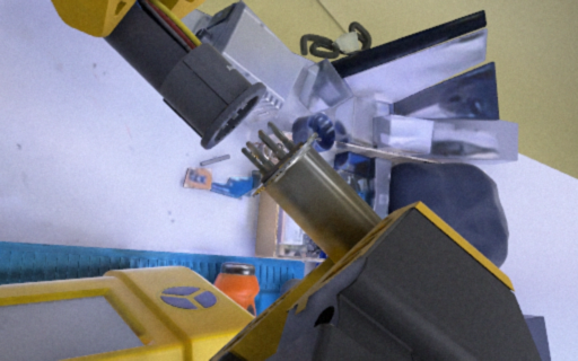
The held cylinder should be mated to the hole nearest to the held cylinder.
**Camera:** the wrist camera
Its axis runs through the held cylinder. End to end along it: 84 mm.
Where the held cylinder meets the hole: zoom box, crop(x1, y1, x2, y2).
crop(140, 0, 390, 250)
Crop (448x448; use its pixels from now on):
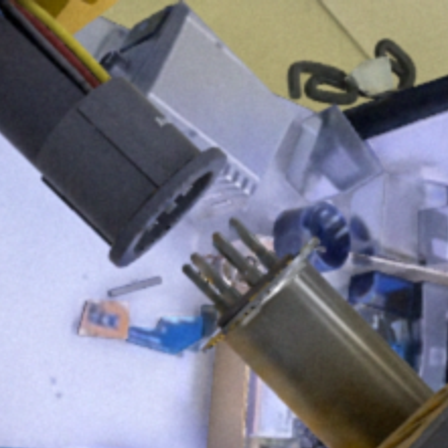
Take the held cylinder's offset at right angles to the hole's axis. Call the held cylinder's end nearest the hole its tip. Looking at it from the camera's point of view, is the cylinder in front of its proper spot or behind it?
front
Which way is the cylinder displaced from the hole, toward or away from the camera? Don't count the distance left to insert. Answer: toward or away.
toward
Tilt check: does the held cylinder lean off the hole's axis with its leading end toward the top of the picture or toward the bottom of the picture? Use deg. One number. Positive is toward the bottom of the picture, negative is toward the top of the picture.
-2
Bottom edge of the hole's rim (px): (134, 252)
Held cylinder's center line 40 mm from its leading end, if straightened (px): (368, 397)
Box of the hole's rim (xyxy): [133, 172, 212, 252]
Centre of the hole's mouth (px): (173, 212)
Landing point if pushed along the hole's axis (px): (168, 203)
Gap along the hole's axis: 9.8 mm
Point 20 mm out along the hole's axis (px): (248, 285)
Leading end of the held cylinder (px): (208, 241)
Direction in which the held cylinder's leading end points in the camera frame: [-0.70, -0.72, -0.04]
